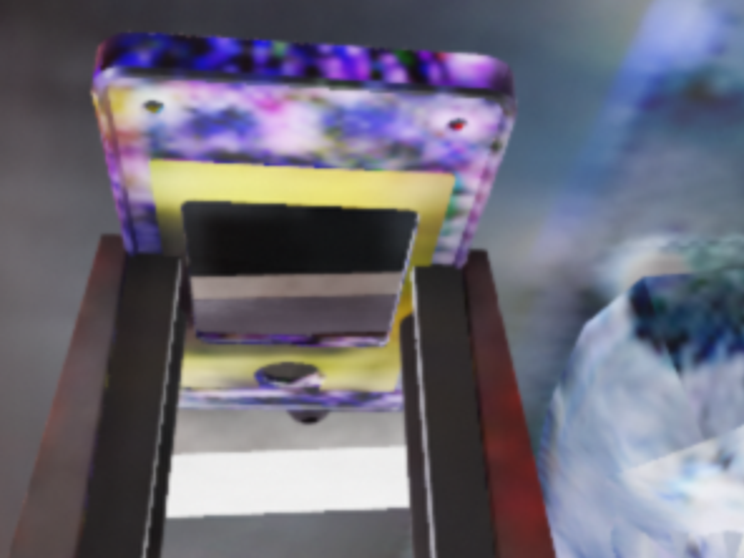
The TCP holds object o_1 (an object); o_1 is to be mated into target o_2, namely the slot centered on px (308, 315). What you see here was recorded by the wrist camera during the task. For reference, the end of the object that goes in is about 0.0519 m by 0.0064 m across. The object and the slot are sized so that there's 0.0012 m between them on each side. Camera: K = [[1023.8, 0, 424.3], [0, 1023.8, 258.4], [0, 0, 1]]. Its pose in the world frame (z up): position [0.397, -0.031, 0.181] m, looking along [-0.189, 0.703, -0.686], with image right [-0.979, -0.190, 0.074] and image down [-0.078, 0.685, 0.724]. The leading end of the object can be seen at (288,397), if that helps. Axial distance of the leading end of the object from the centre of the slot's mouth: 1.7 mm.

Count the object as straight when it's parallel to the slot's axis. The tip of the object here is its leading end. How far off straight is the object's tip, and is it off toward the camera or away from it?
2°, away from the camera
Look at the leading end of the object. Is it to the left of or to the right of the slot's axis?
Left
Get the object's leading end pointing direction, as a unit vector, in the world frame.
[-0.07, 0.97, -0.23]
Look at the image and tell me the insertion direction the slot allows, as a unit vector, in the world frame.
[-0.14, 0.97, -0.21]
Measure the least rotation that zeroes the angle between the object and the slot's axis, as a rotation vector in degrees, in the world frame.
[1, 1, 4]
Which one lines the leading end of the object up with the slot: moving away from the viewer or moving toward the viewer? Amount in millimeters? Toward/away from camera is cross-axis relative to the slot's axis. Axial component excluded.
Away, 19 mm
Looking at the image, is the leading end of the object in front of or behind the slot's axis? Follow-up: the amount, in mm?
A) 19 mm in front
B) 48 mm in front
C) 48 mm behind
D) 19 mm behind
A
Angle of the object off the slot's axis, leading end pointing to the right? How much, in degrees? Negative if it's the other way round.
-4
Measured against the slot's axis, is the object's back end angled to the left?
No
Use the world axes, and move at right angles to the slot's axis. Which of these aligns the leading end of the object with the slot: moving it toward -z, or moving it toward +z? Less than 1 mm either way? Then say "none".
-z
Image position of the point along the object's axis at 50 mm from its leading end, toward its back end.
(295,278)
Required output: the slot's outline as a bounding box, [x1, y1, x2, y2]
[180, 294, 433, 337]
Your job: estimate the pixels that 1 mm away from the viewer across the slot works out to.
4.0
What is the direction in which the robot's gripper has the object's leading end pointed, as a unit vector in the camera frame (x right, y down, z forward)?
[-0.14, 0.50, 0.85]
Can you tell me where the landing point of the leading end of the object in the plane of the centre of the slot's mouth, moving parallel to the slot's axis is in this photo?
(288,400)
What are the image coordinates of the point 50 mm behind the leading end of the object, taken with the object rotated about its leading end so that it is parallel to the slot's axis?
(273,273)
